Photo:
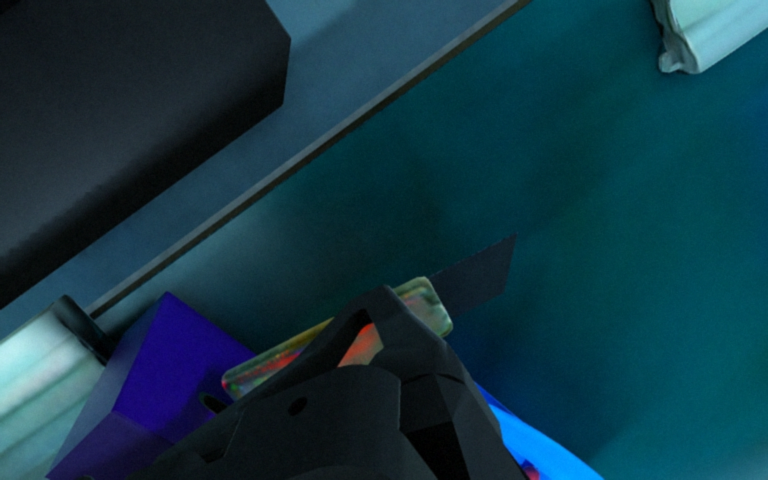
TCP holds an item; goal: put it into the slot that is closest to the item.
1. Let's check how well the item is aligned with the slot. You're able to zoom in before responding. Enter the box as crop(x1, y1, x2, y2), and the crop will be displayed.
crop(160, 120, 520, 480)
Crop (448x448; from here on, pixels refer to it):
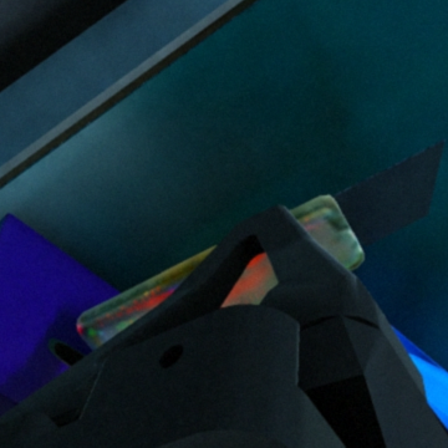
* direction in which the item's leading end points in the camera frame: [-0.89, 0.46, 0.10]
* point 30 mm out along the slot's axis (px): (168, 295)
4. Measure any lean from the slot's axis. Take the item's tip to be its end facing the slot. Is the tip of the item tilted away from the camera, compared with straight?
Yes
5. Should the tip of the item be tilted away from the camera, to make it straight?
No
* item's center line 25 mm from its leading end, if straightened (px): (163, 287)
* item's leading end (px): (99, 349)
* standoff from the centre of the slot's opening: 5.1 mm
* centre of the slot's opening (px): (91, 369)
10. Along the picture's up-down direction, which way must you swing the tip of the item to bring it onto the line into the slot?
Downward
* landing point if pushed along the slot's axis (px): (86, 361)
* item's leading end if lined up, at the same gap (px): (104, 357)
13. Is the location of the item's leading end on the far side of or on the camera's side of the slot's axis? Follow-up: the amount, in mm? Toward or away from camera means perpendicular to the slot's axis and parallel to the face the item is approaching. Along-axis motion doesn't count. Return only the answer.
0.8 mm to the far side
